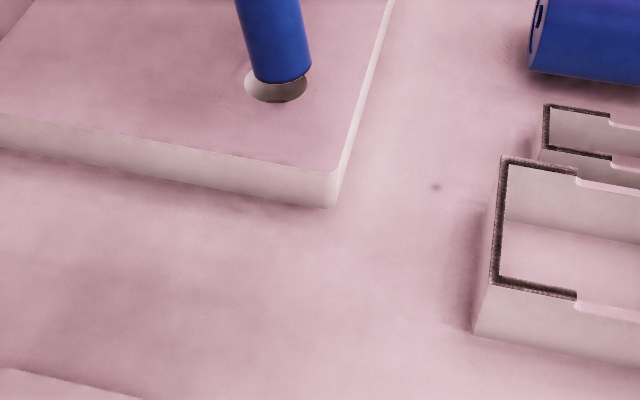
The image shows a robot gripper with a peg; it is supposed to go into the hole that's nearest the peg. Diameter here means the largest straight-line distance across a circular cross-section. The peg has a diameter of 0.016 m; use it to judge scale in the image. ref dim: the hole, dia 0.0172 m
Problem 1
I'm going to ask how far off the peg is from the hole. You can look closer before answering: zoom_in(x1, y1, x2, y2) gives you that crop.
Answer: zoom_in(180, 0, 370, 190)
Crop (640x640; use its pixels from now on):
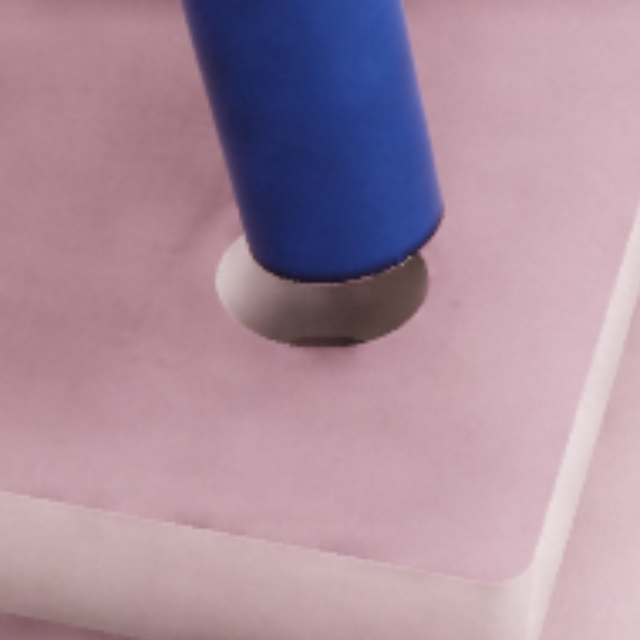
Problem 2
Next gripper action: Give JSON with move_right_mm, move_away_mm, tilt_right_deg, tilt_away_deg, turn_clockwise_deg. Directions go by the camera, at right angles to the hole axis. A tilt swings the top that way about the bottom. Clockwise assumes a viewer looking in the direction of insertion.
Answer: {"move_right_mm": -2.0, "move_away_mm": 3.2, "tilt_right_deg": 11, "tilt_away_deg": -4, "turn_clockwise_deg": 0}
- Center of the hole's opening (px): (322, 277)
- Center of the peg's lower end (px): (346, 227)
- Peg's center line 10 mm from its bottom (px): (320, 120)
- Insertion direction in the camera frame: [-0.03, 0.67, 0.74]
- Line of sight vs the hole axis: 50.5 degrees
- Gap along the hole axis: 7.7 mm
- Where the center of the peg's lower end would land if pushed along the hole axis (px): (347, 302)
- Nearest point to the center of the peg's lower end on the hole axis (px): (321, 202)
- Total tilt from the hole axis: 11.6 degrees
